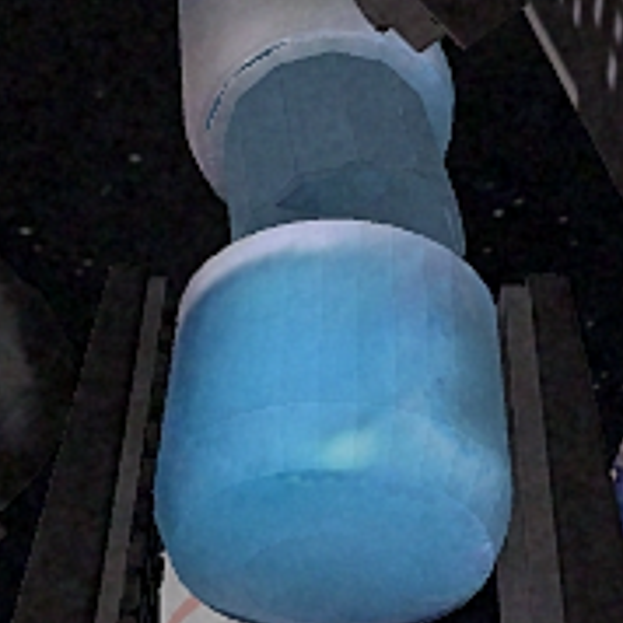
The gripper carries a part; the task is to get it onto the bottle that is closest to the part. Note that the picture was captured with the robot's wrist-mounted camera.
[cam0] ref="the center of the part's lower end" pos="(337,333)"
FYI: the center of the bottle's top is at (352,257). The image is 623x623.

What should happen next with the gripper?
Tilt the part's rear end 9° right and 5° towards the camera, pivoting on its leading end. Shift the part 3.7 mm right and 8.4 mm away from the camera. Then push it straight on.
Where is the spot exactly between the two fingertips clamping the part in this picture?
(338,327)
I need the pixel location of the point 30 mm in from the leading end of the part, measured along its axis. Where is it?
(332,559)
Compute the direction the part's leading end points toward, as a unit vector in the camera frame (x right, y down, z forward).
[0.00, -0.67, 0.74]
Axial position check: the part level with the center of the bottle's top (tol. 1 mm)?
No
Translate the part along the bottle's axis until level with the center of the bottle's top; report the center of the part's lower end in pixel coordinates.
(316,216)
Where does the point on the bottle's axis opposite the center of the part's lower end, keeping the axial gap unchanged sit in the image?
(377,374)
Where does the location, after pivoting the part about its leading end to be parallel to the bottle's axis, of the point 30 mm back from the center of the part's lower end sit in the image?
(376,539)
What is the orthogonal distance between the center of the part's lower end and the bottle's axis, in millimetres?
9.2 mm
